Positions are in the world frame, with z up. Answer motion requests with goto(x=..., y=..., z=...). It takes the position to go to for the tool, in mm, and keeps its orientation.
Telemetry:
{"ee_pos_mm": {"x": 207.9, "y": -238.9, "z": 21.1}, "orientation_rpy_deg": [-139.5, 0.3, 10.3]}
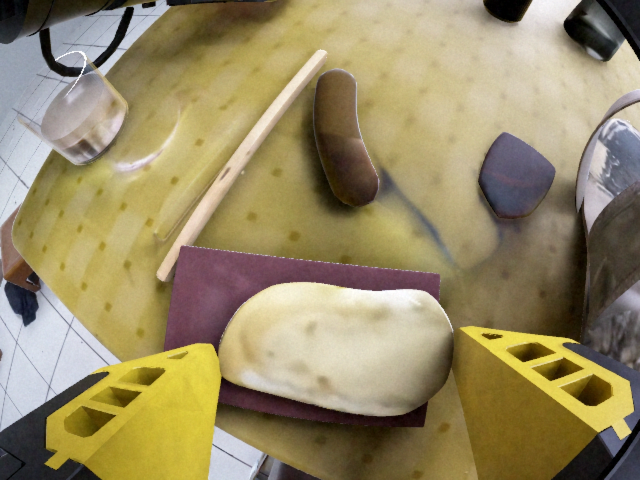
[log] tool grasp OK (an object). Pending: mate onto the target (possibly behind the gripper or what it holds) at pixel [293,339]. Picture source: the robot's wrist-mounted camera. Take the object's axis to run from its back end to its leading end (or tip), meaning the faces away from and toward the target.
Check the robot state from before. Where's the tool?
{"x": 207.9, "y": -238.9, "z": 21.1}

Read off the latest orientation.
[-139.5, 0.3, 10.3]
